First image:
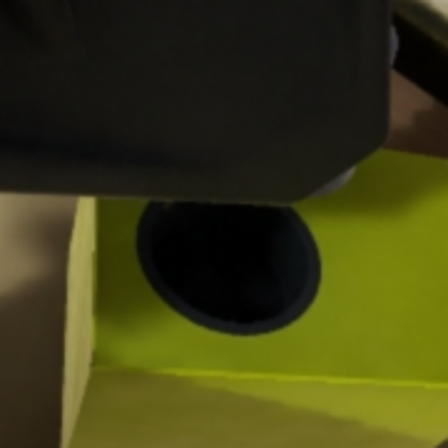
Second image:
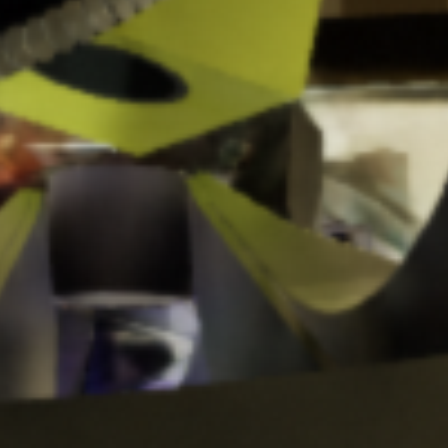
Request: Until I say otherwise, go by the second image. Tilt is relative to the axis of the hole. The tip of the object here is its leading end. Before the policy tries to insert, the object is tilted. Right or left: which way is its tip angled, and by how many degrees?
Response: Left, 12 degrees

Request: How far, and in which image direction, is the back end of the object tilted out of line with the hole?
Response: 12° to the right

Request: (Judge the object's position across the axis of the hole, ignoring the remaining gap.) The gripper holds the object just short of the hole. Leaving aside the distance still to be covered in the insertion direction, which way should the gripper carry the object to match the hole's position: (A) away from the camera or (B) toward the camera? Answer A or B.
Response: B

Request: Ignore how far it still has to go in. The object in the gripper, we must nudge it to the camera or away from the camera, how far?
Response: To the camera, 4 mm.

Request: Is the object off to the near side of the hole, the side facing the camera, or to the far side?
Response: far

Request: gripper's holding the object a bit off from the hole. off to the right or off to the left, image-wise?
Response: to the right

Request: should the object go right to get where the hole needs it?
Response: no

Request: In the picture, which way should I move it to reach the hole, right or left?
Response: left
